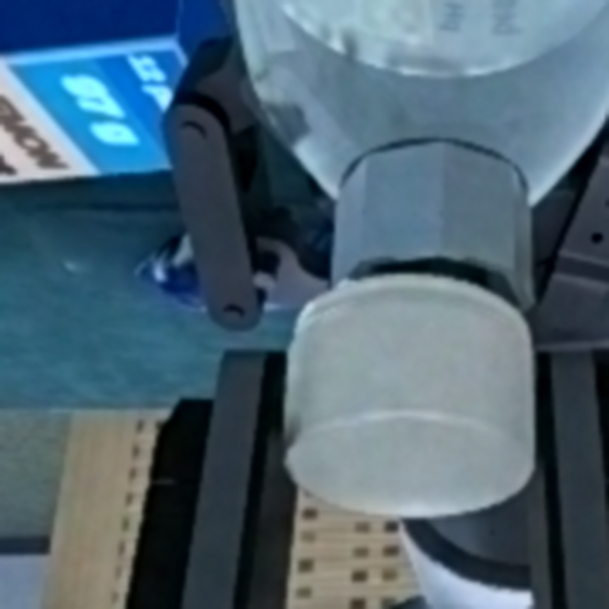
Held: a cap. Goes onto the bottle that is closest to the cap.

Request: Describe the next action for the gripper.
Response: Swing the cap's rear end 6 deg further from the camera, pivoting on its leading end. Shift the cap 2.3 mm to the right and 3.6 mm nearer to the camera. Then guide it straight on.
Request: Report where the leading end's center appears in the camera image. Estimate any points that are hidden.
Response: (413, 339)
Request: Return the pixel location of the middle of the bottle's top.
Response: (432, 300)
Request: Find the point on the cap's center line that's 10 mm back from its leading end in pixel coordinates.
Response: (411, 408)
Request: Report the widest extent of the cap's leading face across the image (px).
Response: 233
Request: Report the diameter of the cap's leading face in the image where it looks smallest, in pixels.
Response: 121
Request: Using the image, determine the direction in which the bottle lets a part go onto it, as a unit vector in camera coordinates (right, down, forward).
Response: [-0.01, -0.92, 0.39]
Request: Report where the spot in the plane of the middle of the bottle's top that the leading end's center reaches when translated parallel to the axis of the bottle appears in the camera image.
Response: (414, 313)
